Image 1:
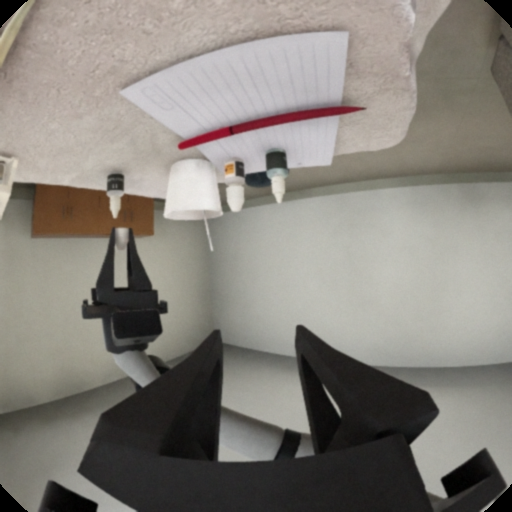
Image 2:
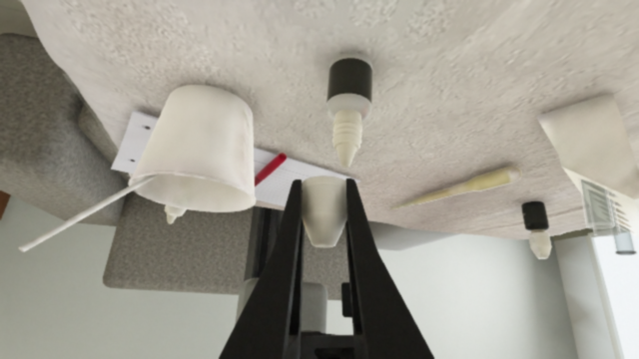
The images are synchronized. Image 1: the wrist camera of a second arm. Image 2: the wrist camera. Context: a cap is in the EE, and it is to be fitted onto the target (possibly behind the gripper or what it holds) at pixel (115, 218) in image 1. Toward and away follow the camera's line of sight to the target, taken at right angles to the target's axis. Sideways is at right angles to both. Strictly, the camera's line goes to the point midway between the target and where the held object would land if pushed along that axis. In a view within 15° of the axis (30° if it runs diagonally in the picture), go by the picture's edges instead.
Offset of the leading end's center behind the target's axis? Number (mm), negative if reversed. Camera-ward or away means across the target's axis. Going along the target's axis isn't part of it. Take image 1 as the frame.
9.3

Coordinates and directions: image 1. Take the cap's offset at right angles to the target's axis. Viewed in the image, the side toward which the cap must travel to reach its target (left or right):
Left

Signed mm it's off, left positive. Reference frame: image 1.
-7.8 mm
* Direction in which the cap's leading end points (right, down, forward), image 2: [0.03, -0.94, 0.35]
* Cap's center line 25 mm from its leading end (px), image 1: (121,249)
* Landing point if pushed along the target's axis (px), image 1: (121,219)

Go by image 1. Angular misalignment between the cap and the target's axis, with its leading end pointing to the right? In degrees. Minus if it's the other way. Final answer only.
1.0
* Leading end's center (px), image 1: (121,228)
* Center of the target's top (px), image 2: (345,166)
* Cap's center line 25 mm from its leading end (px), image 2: (323,244)
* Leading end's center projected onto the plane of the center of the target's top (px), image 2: (326,158)

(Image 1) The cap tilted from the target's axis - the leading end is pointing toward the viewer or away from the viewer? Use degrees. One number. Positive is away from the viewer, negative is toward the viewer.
0.8
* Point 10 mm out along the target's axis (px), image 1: (115,226)
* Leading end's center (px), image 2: (325,184)
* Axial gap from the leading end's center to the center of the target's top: 11.9 mm
